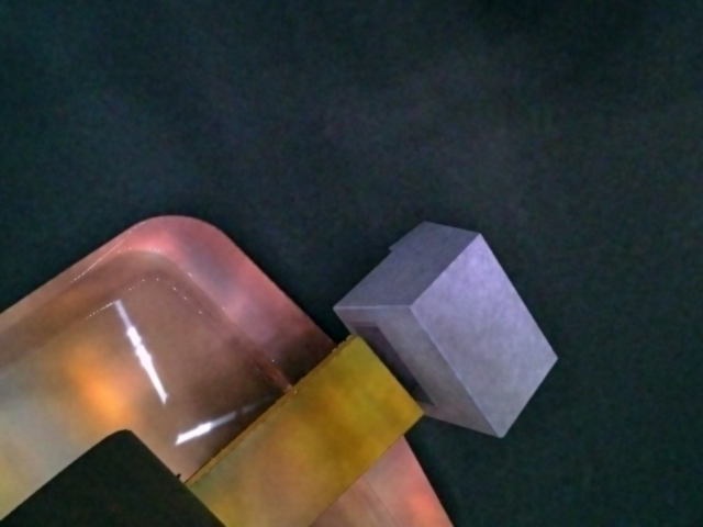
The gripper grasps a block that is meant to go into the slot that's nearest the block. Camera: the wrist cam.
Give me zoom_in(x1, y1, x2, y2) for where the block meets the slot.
zoom_in(130, 207, 450, 527)
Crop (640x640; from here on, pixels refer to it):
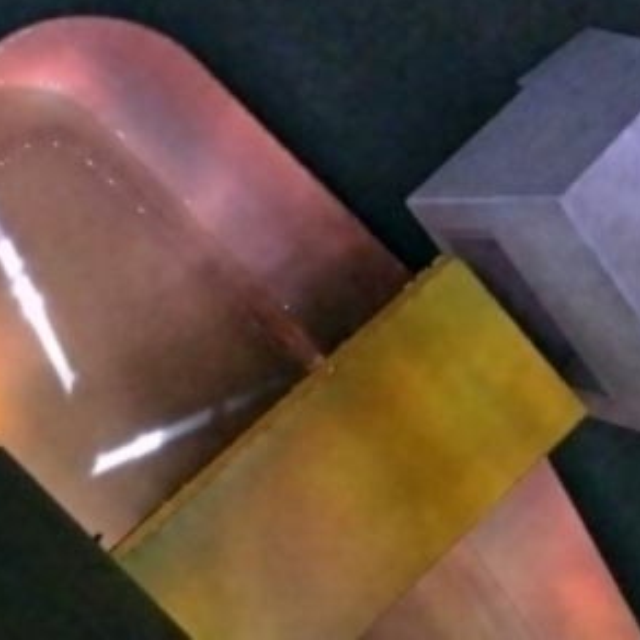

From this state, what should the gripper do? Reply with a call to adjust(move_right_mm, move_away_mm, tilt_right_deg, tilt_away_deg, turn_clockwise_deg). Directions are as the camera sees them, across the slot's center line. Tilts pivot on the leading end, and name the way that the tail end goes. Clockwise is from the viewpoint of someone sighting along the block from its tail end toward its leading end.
adjust(-0.1, 2.3, 5, -13, 13)
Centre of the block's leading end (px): (512, 329)
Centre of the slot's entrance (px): (524, 315)
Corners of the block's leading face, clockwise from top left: (441, 253), (458, 255), (590, 412), (562, 396)
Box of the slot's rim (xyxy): [443, 237, 608, 397]
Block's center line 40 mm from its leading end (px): (259, 566)
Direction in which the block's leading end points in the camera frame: [0.75, -0.63, 0.21]
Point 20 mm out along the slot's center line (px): (418, 433)
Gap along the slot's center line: 3.3 mm
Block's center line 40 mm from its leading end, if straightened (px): (272, 595)
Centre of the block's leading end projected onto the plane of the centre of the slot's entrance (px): (529, 311)
